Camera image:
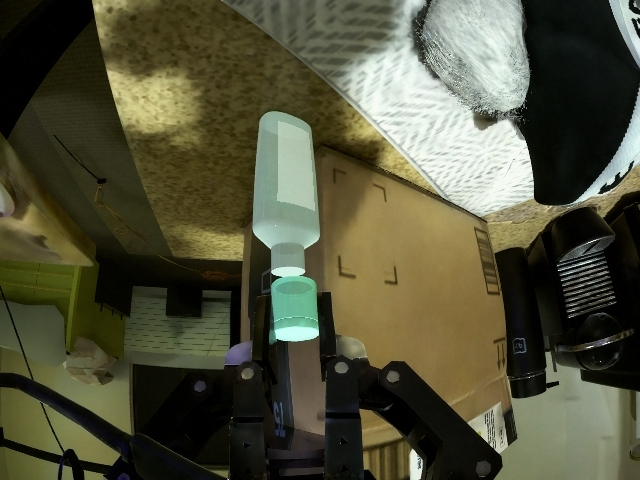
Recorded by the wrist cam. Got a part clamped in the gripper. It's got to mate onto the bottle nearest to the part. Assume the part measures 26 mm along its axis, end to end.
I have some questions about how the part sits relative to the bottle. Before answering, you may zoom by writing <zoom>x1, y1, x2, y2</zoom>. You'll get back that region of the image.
<zoom>250, 240, 360, 350</zoom>
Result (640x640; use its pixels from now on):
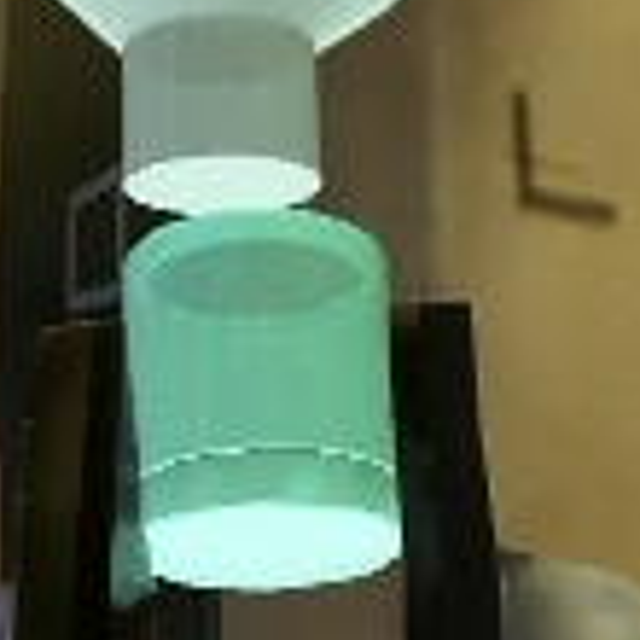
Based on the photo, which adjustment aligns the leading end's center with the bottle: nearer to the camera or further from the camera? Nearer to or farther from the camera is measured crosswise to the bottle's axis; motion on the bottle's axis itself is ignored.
Further
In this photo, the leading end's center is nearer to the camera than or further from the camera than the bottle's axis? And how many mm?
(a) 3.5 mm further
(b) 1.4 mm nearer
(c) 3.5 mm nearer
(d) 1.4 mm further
c
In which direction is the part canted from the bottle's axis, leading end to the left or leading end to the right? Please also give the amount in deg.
0°
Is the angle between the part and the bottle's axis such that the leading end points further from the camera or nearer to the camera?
Further
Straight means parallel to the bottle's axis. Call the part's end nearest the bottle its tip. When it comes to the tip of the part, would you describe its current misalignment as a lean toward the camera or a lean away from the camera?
Away
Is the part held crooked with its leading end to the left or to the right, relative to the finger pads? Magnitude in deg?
0°
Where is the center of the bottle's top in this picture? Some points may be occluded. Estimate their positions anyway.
(223, 186)
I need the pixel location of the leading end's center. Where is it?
(254, 267)
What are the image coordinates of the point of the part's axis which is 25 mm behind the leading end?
(267, 546)
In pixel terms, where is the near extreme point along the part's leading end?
(253, 205)
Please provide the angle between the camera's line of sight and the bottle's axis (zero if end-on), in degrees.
73°
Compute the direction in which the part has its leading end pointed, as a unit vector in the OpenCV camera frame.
[-0.08, -0.82, 0.57]
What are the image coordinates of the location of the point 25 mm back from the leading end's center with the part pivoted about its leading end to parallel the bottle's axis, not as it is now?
(267, 558)
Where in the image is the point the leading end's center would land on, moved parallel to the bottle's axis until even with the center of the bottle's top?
(251, 173)
